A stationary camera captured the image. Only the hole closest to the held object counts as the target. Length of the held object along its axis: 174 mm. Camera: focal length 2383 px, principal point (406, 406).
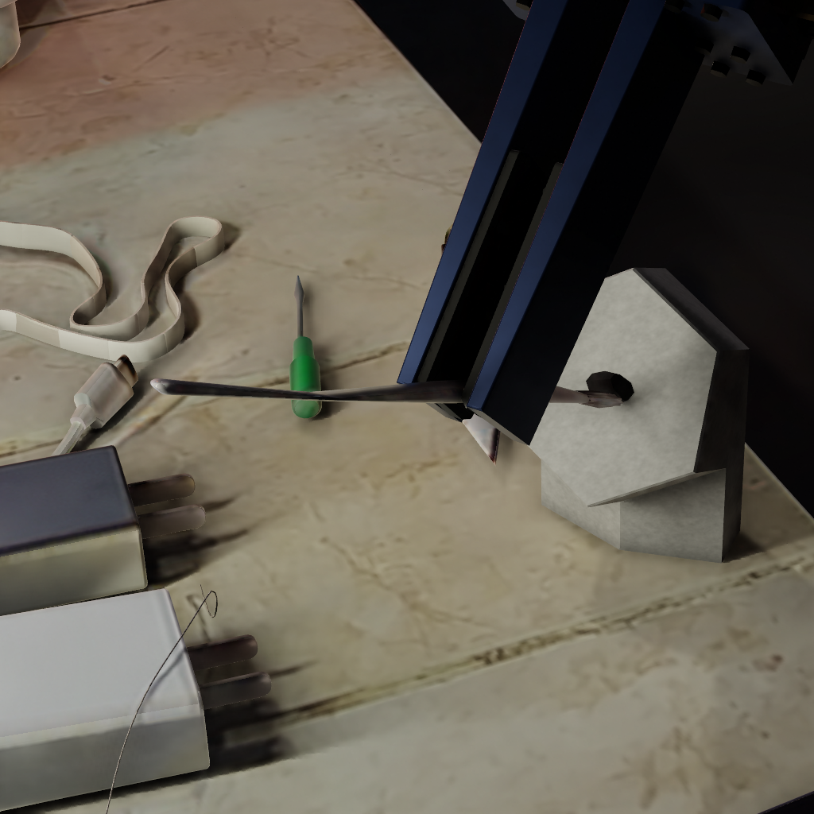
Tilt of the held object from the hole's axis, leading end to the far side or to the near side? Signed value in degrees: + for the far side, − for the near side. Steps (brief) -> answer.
Leading end at (611, 399)
50 mm back along its center line: (510, 396)
If it were straight, that would be at (509, 408)
The difference has a component of 2.7 px to the near side
At about 4.38 px/mm, that's 2.7 / 4.38 = 0.6 mm
Its tail end leans asin(0.6 / 50) = 1° that way, so its leading end points to the far side
Final answer: 1

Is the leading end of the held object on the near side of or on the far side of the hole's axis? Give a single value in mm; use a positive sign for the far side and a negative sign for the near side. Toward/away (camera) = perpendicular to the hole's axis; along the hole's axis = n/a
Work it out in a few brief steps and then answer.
Leading end at (611, 399), hole at (609, 388)
Gap along the axis ≈ 1.0 mm
Pushed straight in, it lands at (613, 399)
Its miss has a component of 3.2 px to the near side
Scale that way ≈ 4.1 px/mm
Offset = 3.2 / 4.1 = 0.8 mm
Final answer: -0.8

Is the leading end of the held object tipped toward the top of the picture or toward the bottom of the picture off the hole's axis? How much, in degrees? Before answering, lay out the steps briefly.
Leading end at (611, 399)
50 mm back along its center line: (510, 396)
If it were straight, that would be at (509, 408)
The difference has a component of 12.0 px toward the top of the picture
At about 4.92 px/mm, that's 12.0 / 4.92 = 2.4 mm
Its tail end leans asin(2.4 / 50) = 3° that way, so its leading end points toward the bottom of the picture
Final answer: down, 3 degrees

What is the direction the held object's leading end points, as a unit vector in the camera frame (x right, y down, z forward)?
[0.49, 0.01, 0.87]
